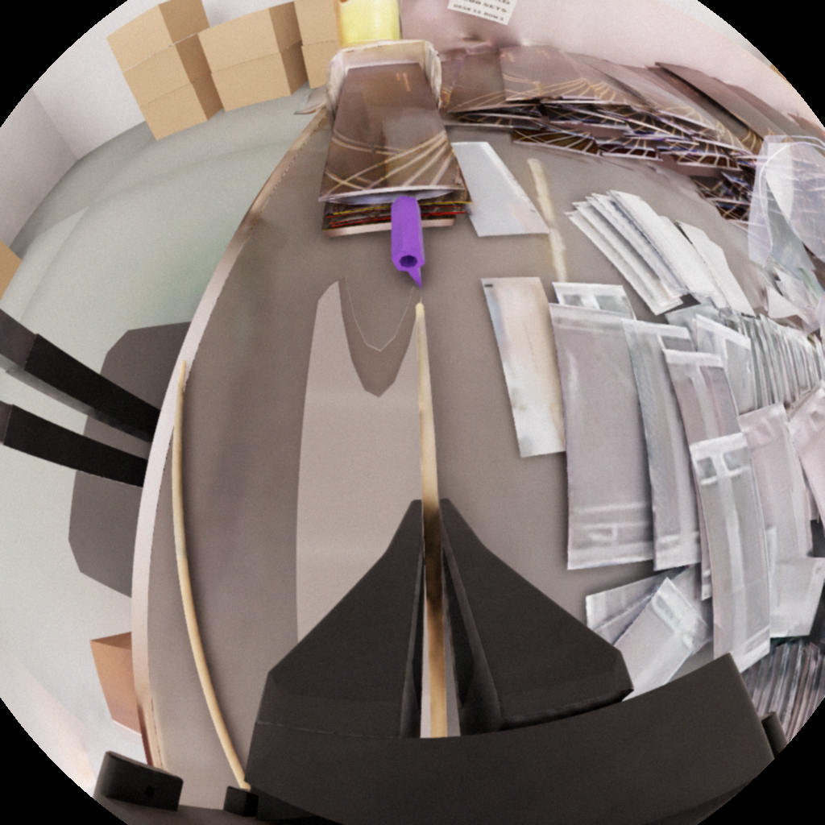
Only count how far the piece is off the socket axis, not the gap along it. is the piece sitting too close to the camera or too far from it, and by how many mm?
too far from the camera, 1.6 mm
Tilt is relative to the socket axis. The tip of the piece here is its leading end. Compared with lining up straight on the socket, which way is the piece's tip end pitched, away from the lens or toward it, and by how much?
Away from the lens, 5°
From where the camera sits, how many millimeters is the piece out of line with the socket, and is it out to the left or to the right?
3.9 mm, to the right
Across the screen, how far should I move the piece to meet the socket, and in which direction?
3.9 mm to the left
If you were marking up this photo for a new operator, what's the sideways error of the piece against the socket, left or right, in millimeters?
Right, 3.9 mm
